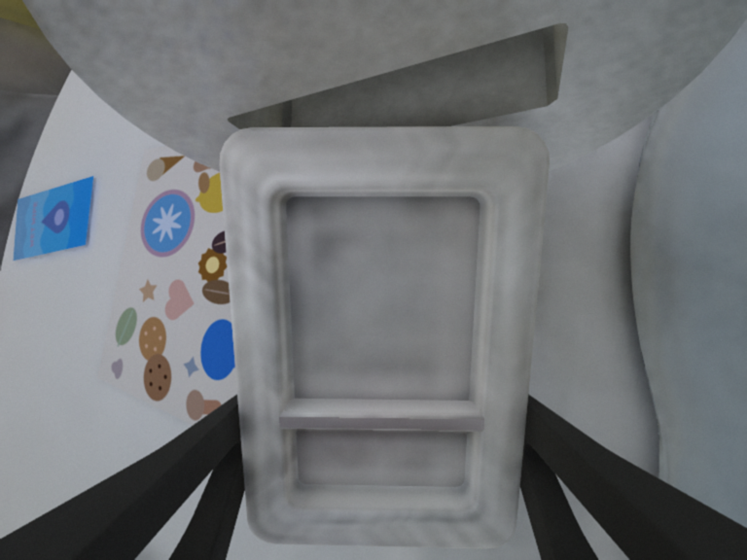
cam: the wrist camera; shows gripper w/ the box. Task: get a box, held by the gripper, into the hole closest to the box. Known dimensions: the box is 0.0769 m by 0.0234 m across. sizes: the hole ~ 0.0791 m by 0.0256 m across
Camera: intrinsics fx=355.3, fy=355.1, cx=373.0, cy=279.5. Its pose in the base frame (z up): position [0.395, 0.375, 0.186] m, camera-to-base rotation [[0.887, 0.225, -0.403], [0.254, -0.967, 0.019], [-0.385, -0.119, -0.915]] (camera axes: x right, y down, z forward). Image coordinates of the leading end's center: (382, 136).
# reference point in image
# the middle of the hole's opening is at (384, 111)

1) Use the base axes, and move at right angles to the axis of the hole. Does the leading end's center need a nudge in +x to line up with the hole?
yes
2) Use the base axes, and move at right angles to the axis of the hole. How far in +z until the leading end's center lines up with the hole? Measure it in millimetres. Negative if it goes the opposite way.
2
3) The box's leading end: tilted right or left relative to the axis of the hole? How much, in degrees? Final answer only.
0°
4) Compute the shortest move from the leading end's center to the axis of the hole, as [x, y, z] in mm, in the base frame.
[1.2, 0.3, 2.4]
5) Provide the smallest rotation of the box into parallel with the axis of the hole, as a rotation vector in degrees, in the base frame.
[-16, -5, 7]
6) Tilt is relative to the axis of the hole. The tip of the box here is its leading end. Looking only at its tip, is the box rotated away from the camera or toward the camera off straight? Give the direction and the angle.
Toward the camera, 18°
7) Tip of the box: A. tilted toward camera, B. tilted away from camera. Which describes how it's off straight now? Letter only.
A
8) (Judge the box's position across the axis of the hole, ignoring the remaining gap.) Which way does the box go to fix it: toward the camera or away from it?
Toward the camera, 3 mm.
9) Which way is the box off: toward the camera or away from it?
Away from the camera, 3 mm.
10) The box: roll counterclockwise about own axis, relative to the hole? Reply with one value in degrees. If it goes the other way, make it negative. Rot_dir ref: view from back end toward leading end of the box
-21
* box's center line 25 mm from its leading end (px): (382, 234)
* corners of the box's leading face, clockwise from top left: (228, 126), (540, 124), (505, 143), (261, 144)
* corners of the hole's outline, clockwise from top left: (224, 118), (569, 20), (556, 104), (284, 160)
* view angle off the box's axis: 79°
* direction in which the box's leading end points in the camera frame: [0.00, -0.98, -0.19]
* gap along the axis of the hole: 5 mm
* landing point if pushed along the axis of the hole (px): (382, 118)
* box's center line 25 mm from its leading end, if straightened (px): (382, 231)
